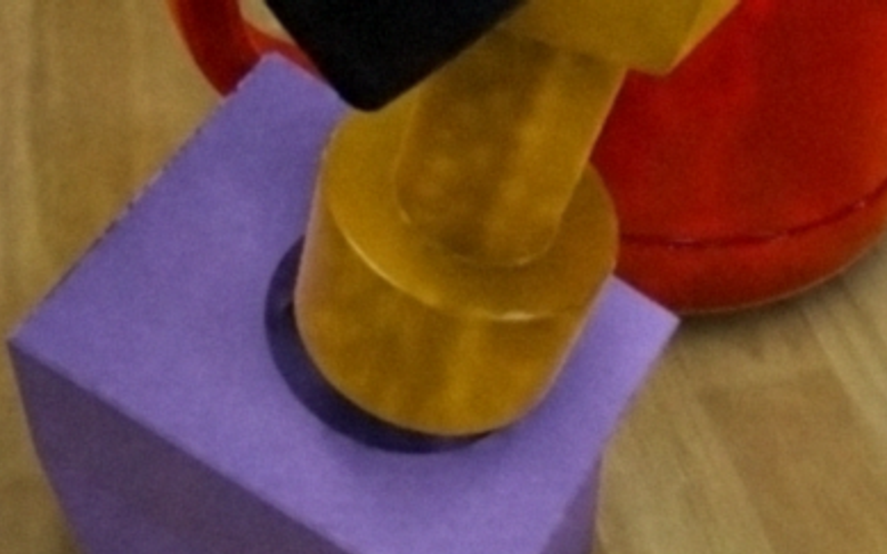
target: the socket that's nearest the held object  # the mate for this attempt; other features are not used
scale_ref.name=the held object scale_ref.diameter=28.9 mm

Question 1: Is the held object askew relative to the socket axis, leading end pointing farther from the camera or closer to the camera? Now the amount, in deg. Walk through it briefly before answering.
If it were straight, the held object would be seen about 30° from end-on
It's seen about 39° from end-on
Its back end leans 39 - 30 = 9° farther from the camera, so its leading end points closer to the camera
=> 9 deg closer
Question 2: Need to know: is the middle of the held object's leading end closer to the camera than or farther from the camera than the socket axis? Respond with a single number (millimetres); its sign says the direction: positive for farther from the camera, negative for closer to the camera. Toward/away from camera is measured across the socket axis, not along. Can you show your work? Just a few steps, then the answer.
Leading end at (431, 323), socket at (406, 327)
Gap along the axis ≈ 6.4 mm
Pushed straight in, it lands at (420, 350)
Its miss has a component of 15.4 px closer to the camera
Scale that way ≈ 7.87 px/mm
Offset = 15.4 / 7.87 = 2.0 mm
=> -2.0
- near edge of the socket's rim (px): (361, 445)
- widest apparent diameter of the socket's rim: 280 px
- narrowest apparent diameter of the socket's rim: 236 px
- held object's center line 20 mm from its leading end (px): (477, 194)
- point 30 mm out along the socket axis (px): (460, 172)
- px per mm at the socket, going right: 9.2
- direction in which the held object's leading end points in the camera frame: [-0.33, 0.45, 0.83]
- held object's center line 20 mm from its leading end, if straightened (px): (470, 221)
